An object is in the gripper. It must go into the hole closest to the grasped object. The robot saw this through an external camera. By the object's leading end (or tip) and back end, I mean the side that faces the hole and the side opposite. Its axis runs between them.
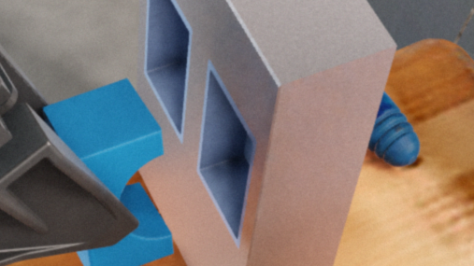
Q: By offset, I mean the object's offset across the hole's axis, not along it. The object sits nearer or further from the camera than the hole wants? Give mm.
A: Nearer, 9.6 mm.
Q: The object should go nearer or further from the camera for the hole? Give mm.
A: Further, 9.6 mm.
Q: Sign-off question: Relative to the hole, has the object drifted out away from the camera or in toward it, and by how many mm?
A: In toward the camera, 9.6 mm
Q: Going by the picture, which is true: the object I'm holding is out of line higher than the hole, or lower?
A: higher
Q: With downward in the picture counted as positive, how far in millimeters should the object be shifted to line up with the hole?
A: +5.0 mm
